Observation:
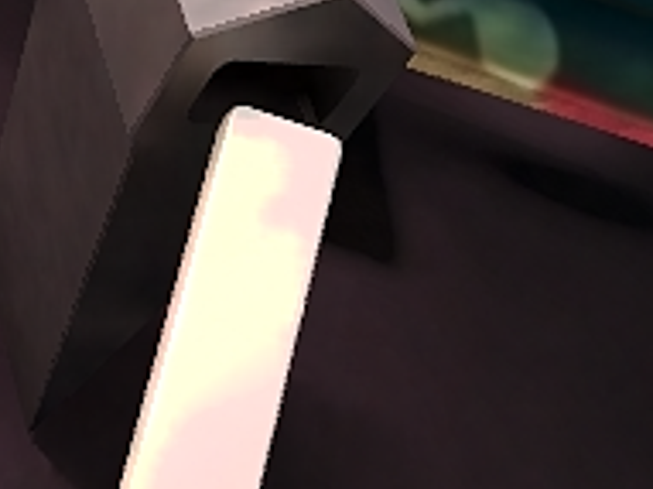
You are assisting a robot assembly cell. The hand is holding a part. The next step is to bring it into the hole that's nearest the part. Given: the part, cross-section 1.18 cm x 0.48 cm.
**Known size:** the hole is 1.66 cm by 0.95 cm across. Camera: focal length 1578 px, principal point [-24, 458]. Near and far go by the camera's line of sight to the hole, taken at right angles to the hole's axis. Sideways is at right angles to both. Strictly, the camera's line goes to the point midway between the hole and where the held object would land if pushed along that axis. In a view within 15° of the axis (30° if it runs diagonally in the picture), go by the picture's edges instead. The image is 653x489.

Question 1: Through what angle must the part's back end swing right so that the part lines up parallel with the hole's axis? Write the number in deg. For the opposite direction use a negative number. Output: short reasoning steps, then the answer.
Leading end at [282, 129]
30 mm back along its center line: [211, 403]
If it were straight, that would be at [379, 394]
The difference has a component of 160.6 px left
At about 11.17 px/mm, that's 160.6 / 11.17 = 14.4 mm
Its back end leans asin(14.4 / 30) = 29° that way, so its leading end points right
=> 29
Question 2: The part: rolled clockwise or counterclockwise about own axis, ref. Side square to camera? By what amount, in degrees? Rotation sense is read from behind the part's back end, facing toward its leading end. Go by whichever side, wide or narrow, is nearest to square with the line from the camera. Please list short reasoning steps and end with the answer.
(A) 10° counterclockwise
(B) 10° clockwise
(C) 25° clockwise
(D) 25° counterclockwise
Across its leading end, its midline runs from [225, 110] to [339, 147]
Square to the camera, that would run from [223, 115] to [342, 142]
So it's rolled about 10° clockwise
=> B
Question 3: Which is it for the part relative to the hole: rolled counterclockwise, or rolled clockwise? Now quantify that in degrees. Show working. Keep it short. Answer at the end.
Across its leading end, its midline runs from [225, 110] to [339, 147]
Matched to the hole, that would run from [230, 104] to [334, 152]
So it's rolled about 11° counterclockwise
=> 11° counterclockwise
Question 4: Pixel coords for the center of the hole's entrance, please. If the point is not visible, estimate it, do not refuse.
[272, 95]
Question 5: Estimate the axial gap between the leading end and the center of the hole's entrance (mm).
4.3
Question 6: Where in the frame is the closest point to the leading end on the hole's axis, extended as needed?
[285, 130]
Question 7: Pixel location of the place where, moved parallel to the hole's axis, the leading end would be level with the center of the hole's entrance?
[270, 94]
